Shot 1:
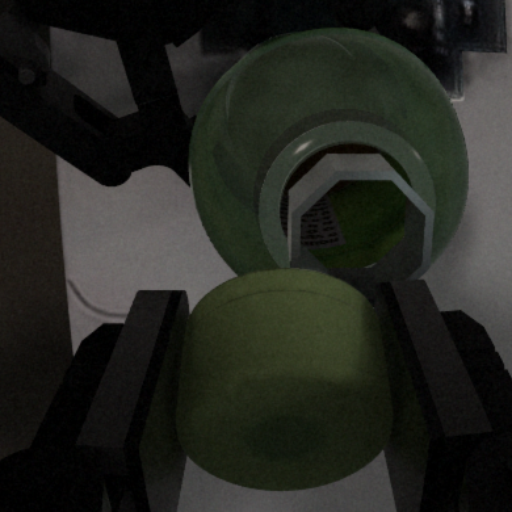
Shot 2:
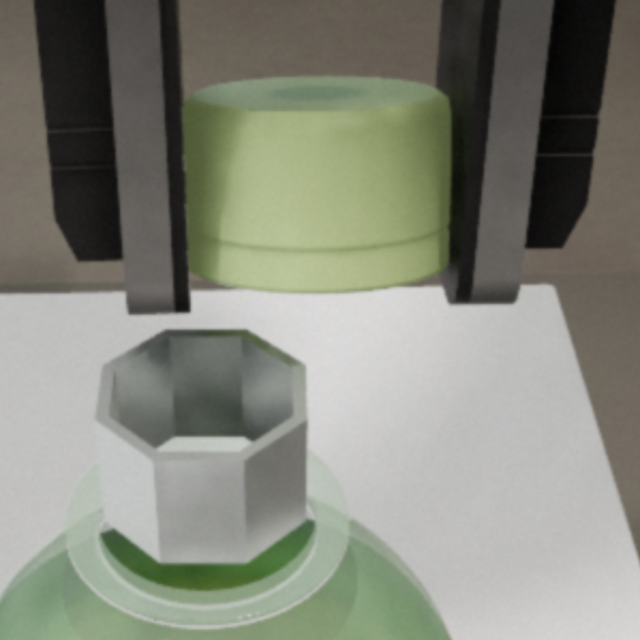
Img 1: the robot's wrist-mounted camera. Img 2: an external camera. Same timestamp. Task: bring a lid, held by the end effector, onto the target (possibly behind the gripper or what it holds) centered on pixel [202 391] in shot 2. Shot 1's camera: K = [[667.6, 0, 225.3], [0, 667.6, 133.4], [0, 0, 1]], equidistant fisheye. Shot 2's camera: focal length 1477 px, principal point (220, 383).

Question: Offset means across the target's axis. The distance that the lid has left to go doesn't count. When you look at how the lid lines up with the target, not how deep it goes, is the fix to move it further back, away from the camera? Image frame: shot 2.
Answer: No
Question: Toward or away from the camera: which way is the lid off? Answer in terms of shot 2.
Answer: Away from the camera
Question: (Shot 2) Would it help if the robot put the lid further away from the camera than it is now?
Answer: No
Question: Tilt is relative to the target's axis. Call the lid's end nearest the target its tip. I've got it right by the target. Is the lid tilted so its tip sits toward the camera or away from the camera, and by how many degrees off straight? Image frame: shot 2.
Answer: Tip toward the camera, 19°
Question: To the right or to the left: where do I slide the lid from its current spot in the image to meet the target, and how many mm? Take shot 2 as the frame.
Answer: To the left, 12.4 mm
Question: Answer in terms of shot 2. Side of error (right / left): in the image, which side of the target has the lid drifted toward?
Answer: Right
